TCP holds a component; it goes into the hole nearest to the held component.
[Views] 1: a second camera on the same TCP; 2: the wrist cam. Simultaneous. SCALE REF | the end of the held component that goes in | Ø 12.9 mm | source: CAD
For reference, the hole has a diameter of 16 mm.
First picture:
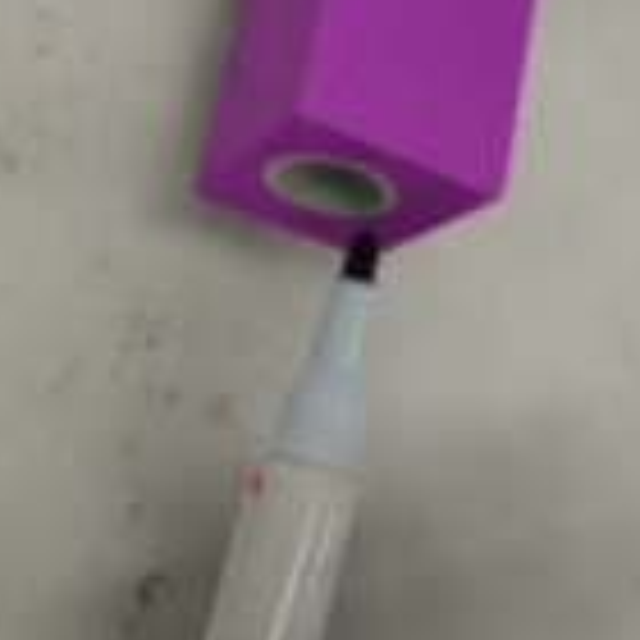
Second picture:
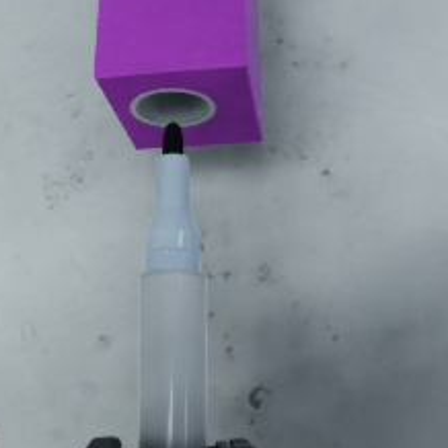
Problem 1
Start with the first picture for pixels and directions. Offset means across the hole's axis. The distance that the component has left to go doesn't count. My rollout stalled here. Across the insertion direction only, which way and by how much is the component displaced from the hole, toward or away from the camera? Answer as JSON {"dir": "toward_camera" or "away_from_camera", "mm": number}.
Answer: {"dir": "toward_camera", "mm": 8.7}
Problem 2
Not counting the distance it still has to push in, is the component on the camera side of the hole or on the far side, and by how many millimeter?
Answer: On the camera side, 8.7 mm.
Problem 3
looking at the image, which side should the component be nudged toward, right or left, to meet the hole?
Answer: left
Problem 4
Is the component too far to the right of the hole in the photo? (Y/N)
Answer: Y
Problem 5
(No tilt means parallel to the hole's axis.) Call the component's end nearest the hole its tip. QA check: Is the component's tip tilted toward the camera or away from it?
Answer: The tip is tilted 5.2° toward the camera.
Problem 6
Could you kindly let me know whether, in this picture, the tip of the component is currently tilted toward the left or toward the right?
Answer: The tip is tilted toward the right.
